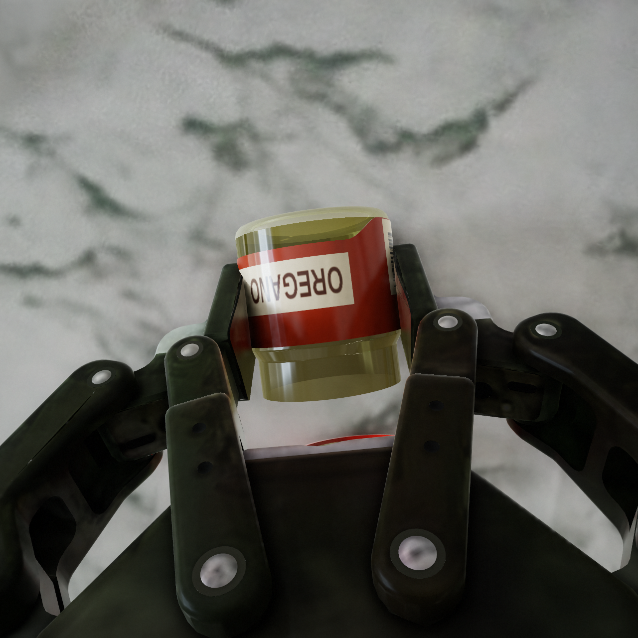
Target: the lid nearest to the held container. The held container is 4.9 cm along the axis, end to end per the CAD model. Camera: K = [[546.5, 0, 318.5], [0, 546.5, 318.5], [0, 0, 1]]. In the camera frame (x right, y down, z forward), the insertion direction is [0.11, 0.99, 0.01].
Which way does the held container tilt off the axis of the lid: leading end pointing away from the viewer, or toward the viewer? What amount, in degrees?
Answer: 2° away

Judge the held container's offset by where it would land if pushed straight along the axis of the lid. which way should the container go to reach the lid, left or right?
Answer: right

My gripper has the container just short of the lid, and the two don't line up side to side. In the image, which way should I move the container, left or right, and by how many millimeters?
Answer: Right, 4 mm
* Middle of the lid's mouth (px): [353, 452]
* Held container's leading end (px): [331, 386]
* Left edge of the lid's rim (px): [284, 459]
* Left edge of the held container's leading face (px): [263, 395]
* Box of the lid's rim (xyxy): [283, 435, 424, 474]
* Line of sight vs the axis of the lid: 75°
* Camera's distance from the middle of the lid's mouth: 16.4 cm
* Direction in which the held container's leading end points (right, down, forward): [0.13, 0.99, 0.04]
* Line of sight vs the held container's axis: 81°
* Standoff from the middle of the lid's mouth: 20 mm
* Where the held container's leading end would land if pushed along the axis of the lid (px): [339, 453]
